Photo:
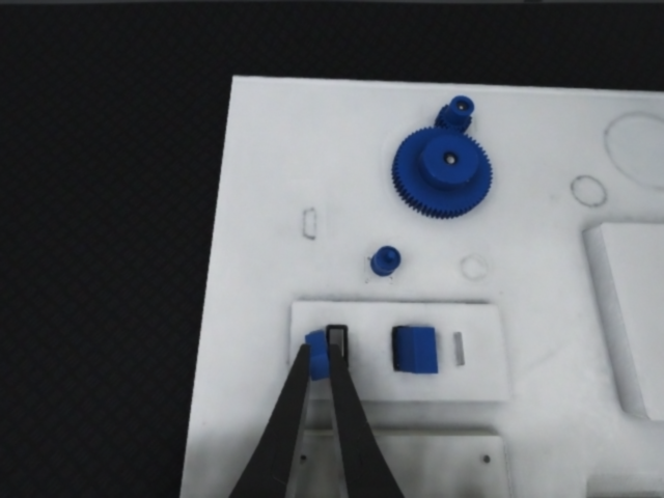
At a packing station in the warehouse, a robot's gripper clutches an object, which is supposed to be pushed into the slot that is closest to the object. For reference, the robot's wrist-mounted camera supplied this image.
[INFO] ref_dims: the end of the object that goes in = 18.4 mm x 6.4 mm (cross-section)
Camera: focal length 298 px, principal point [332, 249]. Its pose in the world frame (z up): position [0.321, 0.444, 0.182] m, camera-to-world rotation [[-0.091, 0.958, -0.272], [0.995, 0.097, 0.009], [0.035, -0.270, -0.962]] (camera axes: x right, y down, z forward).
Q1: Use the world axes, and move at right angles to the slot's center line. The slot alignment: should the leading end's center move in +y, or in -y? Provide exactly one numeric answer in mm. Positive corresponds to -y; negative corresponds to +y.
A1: -8.6

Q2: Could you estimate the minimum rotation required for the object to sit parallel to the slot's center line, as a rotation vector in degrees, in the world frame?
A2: [1, -14, 0]

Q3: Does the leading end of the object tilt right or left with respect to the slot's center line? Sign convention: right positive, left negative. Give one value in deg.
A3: 0

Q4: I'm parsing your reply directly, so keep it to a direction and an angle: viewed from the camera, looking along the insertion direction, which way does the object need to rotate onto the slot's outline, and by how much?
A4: clockwise 15°

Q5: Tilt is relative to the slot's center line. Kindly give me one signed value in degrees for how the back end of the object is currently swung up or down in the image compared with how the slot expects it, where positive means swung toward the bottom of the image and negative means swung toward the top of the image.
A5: +14°

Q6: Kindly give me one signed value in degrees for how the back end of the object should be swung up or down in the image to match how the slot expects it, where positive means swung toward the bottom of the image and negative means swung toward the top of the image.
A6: -14°

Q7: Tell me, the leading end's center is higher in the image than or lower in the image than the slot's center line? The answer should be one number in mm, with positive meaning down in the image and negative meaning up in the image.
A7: -0.3

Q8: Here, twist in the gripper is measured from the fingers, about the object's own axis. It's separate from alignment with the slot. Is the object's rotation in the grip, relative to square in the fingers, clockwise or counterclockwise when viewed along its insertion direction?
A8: Counterclockwise

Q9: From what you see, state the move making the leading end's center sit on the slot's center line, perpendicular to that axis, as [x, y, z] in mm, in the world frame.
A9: [-0.5, 8.6, 0.0]

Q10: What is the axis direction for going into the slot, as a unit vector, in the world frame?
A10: [0.00, 0.00, -1.00]

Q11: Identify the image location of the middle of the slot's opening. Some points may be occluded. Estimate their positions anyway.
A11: [336, 348]

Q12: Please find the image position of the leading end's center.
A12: [320, 348]

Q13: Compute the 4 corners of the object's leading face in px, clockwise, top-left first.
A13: [309, 332], [322, 329], [330, 364], [318, 367]

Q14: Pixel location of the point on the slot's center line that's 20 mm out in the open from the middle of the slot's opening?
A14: [338, 350]

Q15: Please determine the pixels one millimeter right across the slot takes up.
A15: 1.9

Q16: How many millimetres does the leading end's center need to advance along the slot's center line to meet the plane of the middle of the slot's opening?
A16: Hard to tell when looking along the axis: probably 1 to 18 mm. A look from the side would settle it.

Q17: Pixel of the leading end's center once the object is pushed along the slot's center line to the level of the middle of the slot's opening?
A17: [320, 347]
